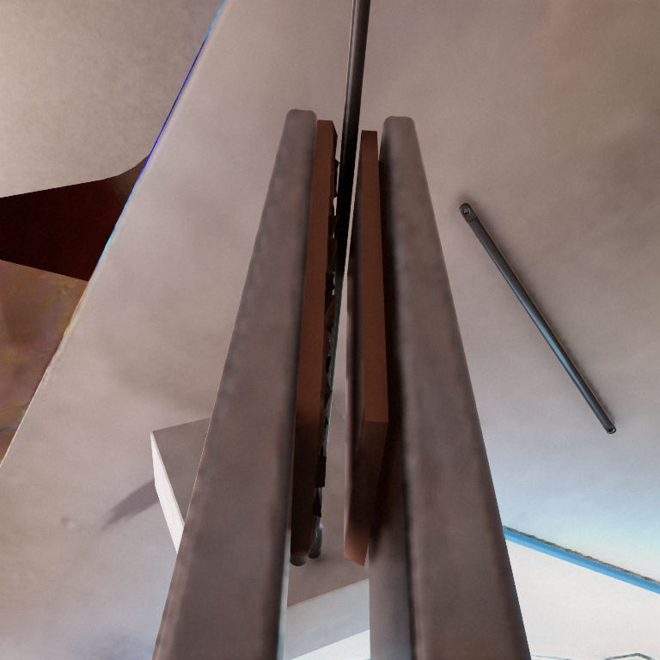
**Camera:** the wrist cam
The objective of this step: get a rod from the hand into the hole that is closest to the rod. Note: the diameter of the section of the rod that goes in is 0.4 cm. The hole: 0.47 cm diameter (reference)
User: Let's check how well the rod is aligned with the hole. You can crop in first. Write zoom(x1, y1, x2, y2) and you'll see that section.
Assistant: zoom(260, 500, 360, 600)
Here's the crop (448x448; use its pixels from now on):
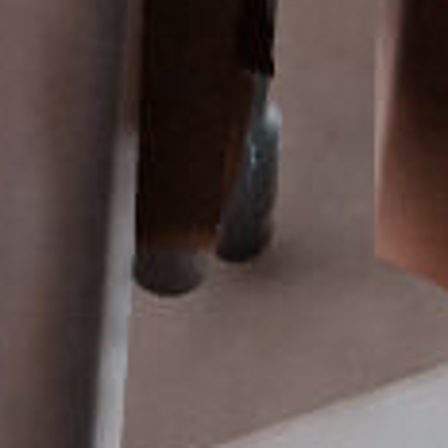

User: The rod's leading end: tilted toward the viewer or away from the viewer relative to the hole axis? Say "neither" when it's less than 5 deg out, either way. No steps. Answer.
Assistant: away

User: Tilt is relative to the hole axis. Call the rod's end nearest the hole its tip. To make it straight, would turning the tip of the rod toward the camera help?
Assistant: Yes

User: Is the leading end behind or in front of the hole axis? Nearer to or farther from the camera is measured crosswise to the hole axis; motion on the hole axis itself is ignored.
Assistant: behind

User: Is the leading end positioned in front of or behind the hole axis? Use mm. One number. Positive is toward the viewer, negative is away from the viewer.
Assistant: -2
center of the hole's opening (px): (168, 259)
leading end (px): (235, 241)
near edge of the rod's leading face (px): (232, 274)
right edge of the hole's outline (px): (212, 263)
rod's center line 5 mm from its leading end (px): (239, 197)
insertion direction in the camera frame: [-0.08, 0.80, 0.59]
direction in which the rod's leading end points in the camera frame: [-0.06, 0.69, 0.72]
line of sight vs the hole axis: 36 deg

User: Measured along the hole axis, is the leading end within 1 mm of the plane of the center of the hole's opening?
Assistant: yes
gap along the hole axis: 0 mm
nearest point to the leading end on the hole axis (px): (168, 259)
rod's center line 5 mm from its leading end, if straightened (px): (242, 183)
